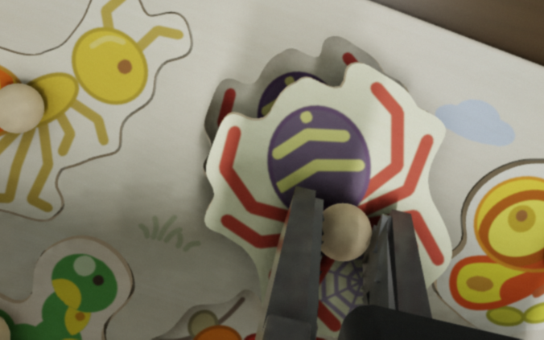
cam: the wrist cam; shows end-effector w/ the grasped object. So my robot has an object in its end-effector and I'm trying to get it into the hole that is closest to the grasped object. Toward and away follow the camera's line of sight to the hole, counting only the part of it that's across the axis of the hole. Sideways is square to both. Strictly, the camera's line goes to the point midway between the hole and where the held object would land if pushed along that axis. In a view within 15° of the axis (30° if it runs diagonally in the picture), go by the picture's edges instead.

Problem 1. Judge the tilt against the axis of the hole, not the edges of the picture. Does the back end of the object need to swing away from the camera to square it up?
Yes

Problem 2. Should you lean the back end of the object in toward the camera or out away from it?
away

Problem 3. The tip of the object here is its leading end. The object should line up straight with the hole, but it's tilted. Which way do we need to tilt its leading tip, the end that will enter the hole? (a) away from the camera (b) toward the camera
b

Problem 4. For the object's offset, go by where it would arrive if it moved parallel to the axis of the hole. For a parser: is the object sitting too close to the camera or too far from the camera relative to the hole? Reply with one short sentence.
It is too far from the camera.

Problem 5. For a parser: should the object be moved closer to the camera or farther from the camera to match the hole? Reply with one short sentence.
It should be moved closer to the camera.

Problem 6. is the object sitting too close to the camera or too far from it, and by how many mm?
too far from the camera, 3.1 mm
